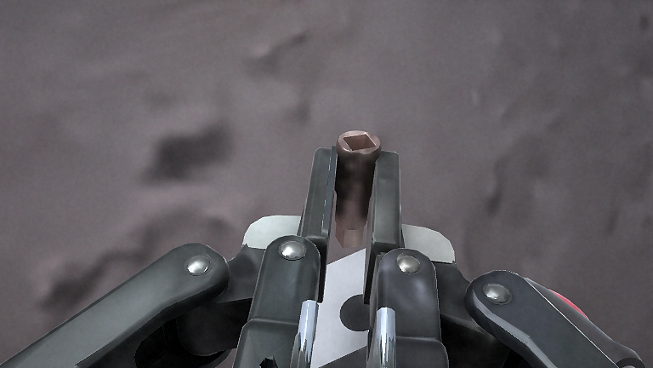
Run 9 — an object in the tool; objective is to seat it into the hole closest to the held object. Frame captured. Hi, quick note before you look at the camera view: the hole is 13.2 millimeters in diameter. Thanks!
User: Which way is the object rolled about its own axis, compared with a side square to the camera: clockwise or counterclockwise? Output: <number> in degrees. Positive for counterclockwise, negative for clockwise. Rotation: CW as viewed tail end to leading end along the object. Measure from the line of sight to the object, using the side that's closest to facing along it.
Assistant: 27
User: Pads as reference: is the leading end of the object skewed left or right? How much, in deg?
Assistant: 0°
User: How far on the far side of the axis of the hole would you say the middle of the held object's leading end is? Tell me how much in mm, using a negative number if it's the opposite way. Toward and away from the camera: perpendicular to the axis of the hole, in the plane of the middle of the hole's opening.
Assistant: 10.5
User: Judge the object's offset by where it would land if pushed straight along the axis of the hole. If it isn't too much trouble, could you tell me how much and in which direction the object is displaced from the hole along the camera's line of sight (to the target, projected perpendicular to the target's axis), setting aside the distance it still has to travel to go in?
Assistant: 10.5 mm away from the camera
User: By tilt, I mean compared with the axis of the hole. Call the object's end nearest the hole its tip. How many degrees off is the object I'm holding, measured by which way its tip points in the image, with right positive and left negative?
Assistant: -17°
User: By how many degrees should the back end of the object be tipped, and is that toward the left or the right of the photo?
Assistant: 17°, toward the left.
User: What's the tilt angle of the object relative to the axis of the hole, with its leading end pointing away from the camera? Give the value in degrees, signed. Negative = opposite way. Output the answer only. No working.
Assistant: -7
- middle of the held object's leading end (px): (348, 240)
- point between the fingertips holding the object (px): (353, 177)
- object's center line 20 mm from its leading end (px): (354, 185)
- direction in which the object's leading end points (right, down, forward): [-0.06, 0.81, 0.58]
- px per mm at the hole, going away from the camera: 2.8
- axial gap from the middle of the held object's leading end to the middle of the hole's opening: 21.4 mm
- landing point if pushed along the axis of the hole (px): (360, 283)
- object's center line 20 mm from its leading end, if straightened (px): (335, 194)
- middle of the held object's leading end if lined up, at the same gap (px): (348, 270)
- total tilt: 18°
